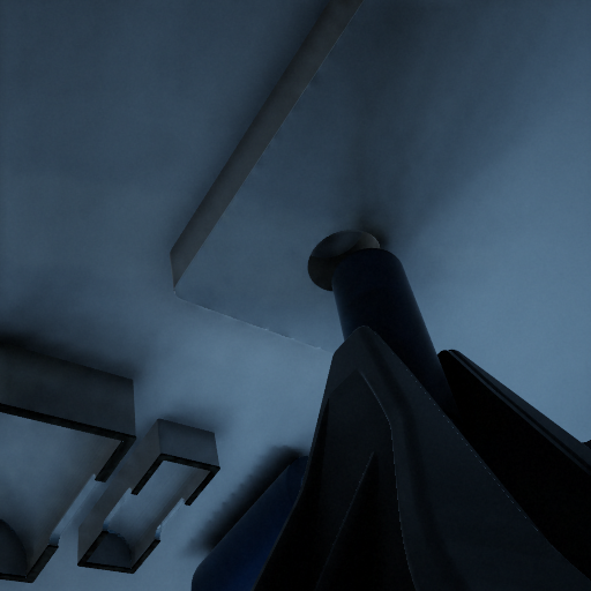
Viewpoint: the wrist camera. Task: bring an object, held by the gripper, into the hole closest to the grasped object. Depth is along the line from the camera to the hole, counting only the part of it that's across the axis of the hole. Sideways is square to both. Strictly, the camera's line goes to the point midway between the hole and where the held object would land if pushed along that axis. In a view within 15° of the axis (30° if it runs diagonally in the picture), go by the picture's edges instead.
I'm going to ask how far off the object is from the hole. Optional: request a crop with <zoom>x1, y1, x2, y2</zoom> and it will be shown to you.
<zoom>250, 200, 450, 400</zoom>
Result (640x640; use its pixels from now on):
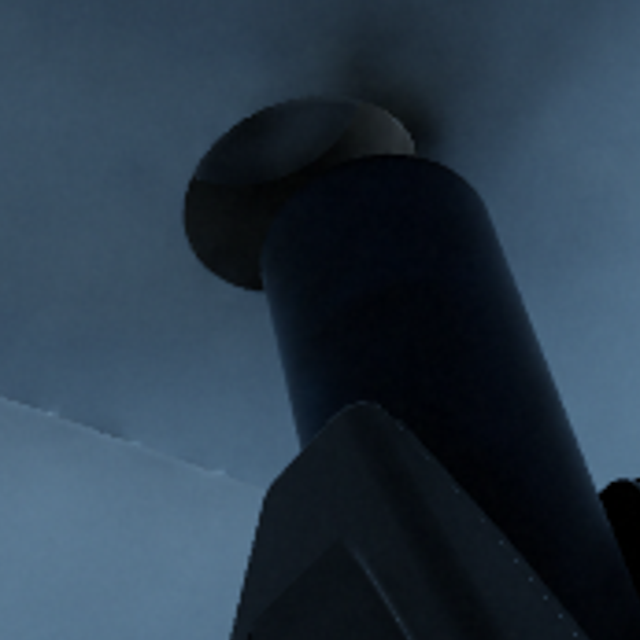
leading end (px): (376, 250)
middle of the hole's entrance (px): (302, 198)
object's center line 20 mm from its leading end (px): (430, 429)
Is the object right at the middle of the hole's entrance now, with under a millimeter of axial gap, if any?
no
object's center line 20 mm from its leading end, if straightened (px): (470, 447)
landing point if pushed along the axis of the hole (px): (342, 181)
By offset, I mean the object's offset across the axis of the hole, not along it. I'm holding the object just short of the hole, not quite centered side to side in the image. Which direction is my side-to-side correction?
Leftward.
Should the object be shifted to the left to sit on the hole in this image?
Yes
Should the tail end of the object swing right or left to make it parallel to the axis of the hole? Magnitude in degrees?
right, 5.0 degrees
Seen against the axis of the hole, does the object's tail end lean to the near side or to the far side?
near side
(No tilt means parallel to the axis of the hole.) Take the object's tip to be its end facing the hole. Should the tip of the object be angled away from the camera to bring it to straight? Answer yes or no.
no
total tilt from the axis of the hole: 9.1 degrees
